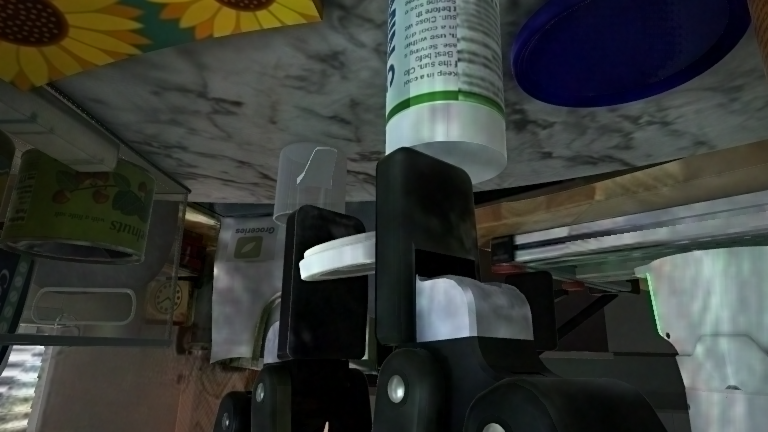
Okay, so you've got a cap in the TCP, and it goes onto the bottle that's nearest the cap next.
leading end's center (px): [371, 242]

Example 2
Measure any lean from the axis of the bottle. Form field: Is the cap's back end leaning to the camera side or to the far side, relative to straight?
The back end leans 5° to the far side.

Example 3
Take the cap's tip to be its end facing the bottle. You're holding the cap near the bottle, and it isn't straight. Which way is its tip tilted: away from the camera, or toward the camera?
toward
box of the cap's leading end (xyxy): [303, 225, 439, 256]
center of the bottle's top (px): [445, 167]

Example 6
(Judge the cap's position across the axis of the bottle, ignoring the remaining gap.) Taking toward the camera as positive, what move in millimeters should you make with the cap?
-1 mm
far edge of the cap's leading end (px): [375, 250]
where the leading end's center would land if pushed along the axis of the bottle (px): [374, 165]
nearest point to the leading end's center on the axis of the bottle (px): [446, 244]
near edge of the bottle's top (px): [450, 140]
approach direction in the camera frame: [0.02, -0.96, 0.28]
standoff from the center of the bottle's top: 19 mm
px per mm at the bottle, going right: 4.2
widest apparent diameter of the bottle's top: 122 px
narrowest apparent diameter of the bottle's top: 46 px
